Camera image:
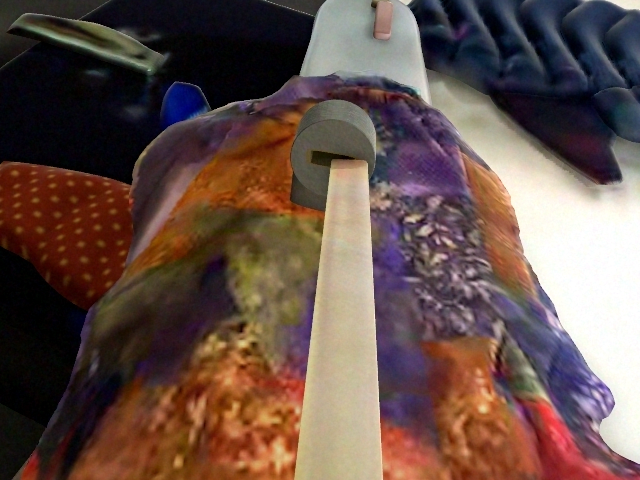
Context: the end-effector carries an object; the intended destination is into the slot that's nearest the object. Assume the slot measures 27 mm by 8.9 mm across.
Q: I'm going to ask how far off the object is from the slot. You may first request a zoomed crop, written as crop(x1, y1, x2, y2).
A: crop(300, 140, 440, 280)
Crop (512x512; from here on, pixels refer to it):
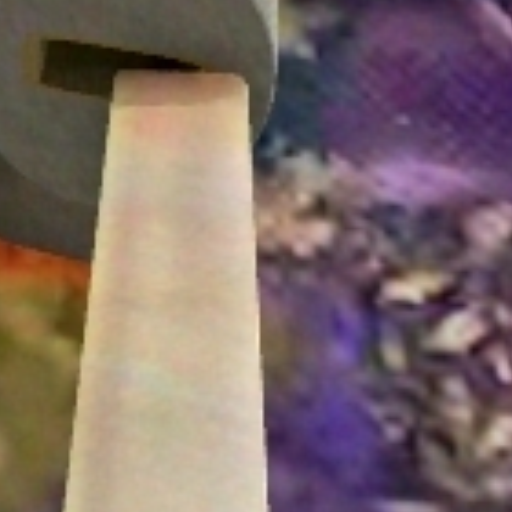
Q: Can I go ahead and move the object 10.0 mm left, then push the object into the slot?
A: No. Tilt the object's tail end 6° to the far side, pivoting on its leading end. Twist it 7° clockwise, as seen from its tail end. Then make that move, and slide it straight in.
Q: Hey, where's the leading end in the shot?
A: [181, 78]
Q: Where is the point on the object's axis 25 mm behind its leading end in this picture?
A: [179, 135]
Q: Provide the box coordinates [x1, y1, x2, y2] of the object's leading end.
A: [117, 67, 244, 88]
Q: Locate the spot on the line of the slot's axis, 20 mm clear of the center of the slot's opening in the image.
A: [109, 131]
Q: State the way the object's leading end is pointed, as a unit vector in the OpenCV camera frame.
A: [0.06, -0.46, 0.88]
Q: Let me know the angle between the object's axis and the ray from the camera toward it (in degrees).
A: 20
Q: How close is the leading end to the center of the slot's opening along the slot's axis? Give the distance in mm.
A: 1.1 mm
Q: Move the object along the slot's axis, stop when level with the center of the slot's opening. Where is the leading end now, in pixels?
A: [181, 75]
